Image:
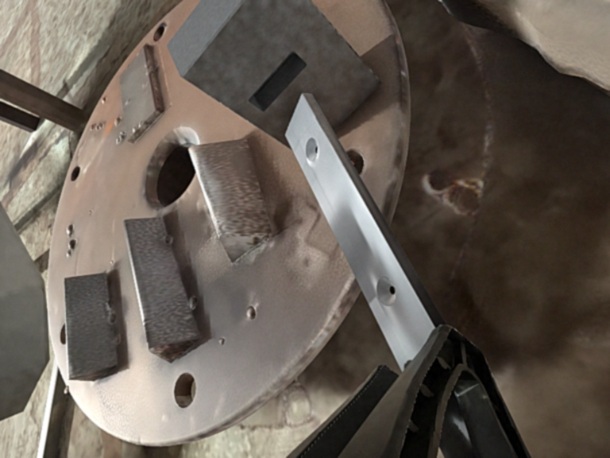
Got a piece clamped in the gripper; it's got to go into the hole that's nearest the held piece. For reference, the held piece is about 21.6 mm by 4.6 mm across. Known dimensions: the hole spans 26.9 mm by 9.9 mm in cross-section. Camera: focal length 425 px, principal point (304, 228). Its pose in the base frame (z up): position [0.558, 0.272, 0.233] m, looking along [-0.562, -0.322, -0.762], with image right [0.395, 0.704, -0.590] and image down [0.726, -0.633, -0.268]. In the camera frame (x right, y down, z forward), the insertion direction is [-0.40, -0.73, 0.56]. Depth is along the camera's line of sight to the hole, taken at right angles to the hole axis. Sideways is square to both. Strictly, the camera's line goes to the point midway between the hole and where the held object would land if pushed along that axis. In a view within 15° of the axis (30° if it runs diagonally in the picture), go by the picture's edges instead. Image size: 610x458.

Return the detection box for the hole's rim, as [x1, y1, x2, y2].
[247, 50, 307, 112]
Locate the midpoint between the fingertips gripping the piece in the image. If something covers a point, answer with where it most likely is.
(425, 362)
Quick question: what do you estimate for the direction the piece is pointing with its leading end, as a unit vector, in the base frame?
[-1.00, 0.08, 0.03]
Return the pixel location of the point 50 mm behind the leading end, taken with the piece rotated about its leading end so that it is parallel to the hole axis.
(353, 197)
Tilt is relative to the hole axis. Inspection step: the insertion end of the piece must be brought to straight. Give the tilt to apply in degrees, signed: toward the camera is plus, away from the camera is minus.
-3°
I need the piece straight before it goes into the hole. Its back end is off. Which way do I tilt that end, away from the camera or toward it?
Toward the camera.
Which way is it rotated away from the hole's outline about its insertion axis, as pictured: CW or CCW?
CCW
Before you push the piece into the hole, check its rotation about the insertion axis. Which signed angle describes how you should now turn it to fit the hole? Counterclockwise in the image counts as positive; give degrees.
-30°
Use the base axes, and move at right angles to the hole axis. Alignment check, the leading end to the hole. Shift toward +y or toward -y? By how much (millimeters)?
+y, 2.5 mm
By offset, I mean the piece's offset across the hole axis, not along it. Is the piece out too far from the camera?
Yes
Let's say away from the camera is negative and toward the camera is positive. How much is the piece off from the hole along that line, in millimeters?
-9.1 mm
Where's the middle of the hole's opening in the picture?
(277, 82)
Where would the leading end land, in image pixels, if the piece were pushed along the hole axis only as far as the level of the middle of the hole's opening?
(286, 97)
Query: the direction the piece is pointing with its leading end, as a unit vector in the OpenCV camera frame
[-0.36, -0.78, 0.51]
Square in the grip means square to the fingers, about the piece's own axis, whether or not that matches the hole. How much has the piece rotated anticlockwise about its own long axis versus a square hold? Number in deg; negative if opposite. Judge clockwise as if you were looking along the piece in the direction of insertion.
15
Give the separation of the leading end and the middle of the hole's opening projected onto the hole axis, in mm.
12.4 mm
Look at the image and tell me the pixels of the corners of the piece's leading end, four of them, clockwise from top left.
(301, 92), (311, 93), (293, 135), (284, 134)
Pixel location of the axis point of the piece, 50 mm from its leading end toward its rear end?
(346, 206)
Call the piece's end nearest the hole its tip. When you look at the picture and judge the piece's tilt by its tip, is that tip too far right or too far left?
The tip is too far right.
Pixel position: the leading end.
(297, 114)
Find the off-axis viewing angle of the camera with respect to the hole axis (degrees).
38°
